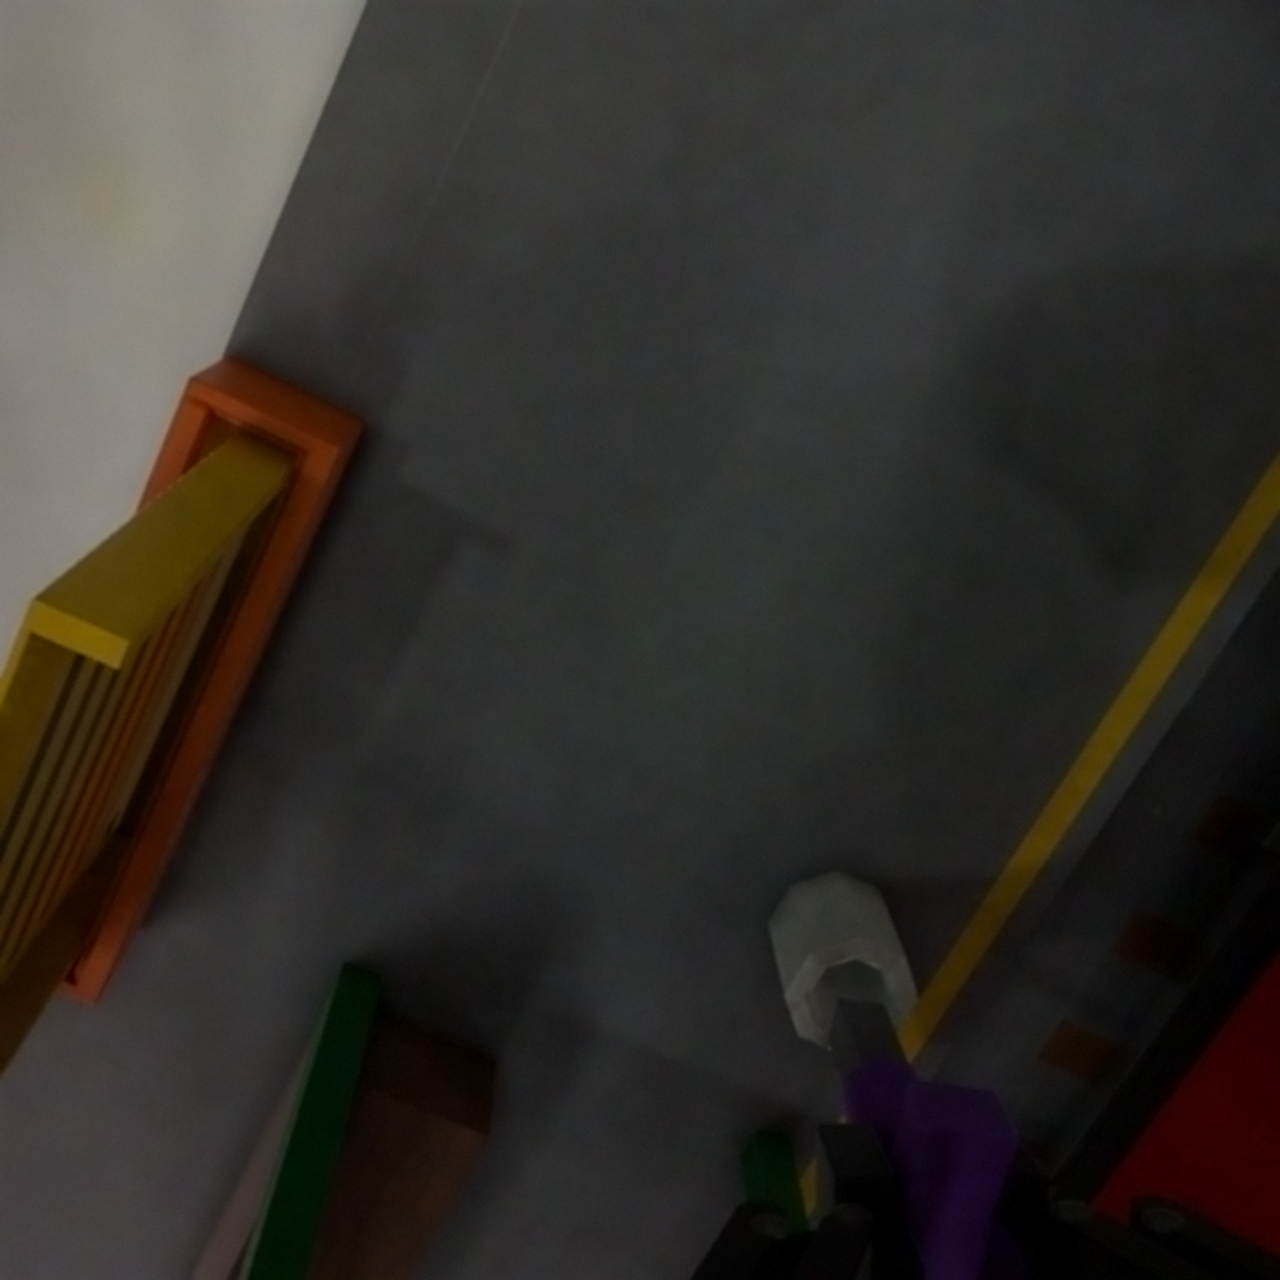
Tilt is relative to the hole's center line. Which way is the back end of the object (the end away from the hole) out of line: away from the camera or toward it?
Toward it
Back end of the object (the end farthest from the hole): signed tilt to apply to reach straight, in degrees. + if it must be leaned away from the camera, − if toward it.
6°
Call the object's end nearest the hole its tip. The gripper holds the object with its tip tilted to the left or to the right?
The tip is tilted to the left.
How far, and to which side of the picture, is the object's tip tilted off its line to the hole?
2° to the left
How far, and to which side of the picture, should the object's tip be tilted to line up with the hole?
2° to the right
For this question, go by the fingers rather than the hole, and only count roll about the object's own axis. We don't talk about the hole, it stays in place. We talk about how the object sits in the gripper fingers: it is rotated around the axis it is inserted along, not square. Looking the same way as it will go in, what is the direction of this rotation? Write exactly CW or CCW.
CW
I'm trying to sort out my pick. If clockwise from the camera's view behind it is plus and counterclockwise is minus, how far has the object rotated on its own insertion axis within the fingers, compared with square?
10°
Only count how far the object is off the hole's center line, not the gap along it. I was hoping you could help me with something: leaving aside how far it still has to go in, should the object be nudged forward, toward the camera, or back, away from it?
back
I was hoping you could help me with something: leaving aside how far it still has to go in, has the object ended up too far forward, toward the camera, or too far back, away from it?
forward
